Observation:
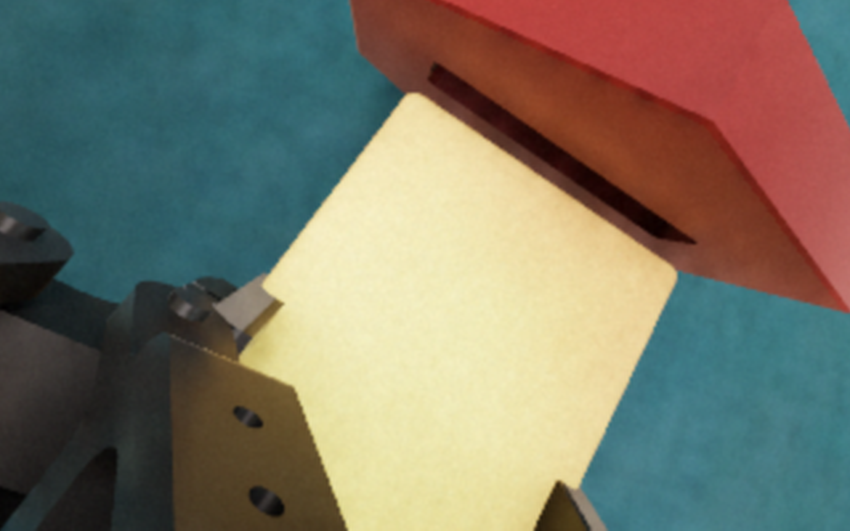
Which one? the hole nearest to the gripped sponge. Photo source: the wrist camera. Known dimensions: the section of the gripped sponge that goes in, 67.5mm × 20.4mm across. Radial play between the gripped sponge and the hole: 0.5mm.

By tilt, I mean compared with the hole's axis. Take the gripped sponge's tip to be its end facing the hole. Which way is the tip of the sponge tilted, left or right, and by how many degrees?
Left, 2 degrees
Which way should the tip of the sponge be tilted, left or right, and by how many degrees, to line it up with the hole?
Right, 2 degrees
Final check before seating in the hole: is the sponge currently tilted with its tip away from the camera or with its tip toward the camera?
It is tilted with its tip 7° away from the camera.
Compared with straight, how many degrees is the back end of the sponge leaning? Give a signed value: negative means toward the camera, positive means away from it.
-7°
